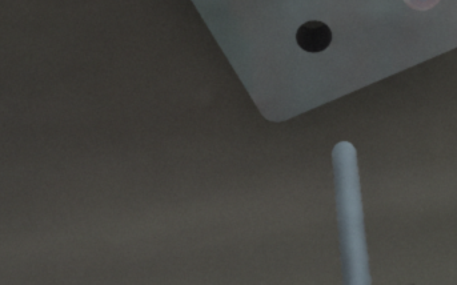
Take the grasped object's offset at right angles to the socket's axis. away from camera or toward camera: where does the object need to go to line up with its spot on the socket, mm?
toward camera, 2.2 mm
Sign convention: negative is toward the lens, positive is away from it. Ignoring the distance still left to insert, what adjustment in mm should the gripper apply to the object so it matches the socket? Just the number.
-2.2
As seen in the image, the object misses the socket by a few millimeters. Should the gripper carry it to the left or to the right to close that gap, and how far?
To the left, 3.1 mm
